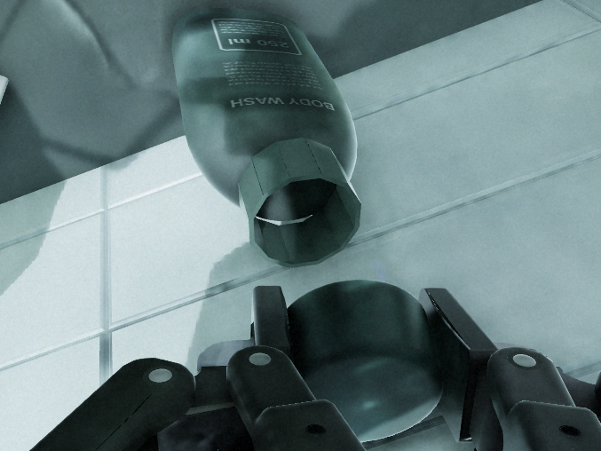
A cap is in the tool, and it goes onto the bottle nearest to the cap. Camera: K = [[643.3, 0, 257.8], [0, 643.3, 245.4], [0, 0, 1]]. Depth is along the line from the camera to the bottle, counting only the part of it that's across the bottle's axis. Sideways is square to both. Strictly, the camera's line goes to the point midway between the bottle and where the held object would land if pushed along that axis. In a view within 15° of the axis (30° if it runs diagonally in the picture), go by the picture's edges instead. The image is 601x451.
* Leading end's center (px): [350, 325]
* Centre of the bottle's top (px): [305, 223]
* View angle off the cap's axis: 48°
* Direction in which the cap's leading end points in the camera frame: [-0.03, -0.64, 0.77]
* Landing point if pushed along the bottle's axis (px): [319, 248]

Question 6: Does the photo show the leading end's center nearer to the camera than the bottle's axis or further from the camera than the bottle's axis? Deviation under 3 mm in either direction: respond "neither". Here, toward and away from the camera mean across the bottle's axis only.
Further

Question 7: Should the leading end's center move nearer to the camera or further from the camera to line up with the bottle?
Nearer

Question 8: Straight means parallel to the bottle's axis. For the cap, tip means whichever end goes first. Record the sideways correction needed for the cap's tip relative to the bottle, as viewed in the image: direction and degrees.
Left, 8°

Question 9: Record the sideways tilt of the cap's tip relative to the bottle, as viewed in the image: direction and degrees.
Right, 8°
